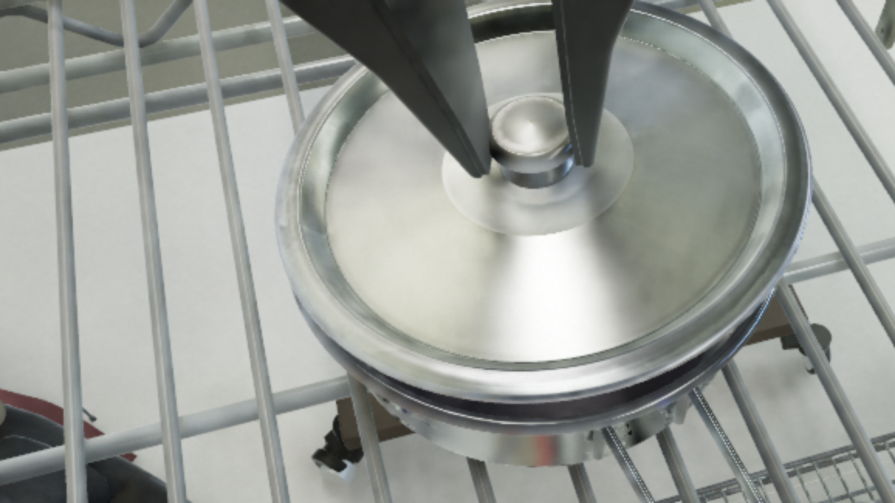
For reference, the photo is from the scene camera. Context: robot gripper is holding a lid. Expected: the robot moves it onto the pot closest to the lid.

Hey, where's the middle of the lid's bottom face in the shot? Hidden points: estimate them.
(540, 180)
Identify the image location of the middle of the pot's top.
(535, 208)
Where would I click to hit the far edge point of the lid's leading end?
(533, 30)
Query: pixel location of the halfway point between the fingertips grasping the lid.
(538, 159)
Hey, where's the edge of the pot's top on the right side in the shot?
(784, 200)
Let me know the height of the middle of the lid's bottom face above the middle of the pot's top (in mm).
7.0 mm
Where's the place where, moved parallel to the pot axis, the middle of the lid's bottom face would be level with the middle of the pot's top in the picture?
(541, 206)
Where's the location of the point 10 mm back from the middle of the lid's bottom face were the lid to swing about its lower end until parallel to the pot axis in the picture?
(538, 139)
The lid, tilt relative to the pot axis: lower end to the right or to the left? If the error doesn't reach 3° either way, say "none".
Right
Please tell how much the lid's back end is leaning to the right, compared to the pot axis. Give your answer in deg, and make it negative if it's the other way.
-5
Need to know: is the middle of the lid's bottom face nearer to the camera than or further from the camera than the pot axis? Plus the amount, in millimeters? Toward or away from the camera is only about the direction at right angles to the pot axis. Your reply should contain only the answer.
Further, 0.3 mm
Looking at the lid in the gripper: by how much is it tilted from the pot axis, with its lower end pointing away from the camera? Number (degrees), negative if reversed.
0
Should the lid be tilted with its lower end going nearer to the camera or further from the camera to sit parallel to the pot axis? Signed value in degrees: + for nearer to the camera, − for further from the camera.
0
